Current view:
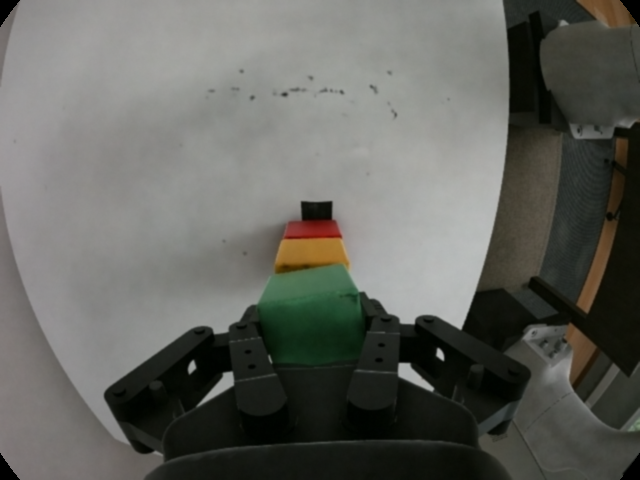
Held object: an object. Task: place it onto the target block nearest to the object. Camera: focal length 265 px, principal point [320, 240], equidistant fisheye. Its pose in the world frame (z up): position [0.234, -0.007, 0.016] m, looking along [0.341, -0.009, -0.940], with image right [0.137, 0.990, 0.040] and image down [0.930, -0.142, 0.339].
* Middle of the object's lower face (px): [313, 303]
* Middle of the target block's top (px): [313, 296]
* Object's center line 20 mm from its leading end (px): [313, 317]
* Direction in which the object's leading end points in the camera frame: [-0.04, -0.17, 0.98]
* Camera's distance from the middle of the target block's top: 17.3 cm
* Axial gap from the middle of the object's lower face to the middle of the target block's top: 0.5 cm
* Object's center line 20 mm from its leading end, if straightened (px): [313, 322]
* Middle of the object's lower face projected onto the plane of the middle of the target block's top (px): [313, 299]

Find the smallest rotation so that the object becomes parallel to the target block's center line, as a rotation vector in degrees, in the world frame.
[1, 10, 0]

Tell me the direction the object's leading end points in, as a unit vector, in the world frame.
[0.17, -0.03, -0.98]

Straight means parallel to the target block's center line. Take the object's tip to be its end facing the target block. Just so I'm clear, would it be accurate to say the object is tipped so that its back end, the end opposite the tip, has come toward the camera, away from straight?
Yes

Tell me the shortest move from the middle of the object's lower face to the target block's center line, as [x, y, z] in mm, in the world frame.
[-2.1, 0.3, 0.0]

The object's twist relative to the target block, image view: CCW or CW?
CCW

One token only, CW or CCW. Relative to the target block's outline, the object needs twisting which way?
CW

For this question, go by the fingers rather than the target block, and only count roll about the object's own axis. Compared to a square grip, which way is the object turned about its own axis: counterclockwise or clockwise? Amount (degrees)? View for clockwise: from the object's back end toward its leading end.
Counterclockwise, 7°

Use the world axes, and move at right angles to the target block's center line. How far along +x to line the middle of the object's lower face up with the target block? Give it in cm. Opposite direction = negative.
-0.2
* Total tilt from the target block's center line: 10°
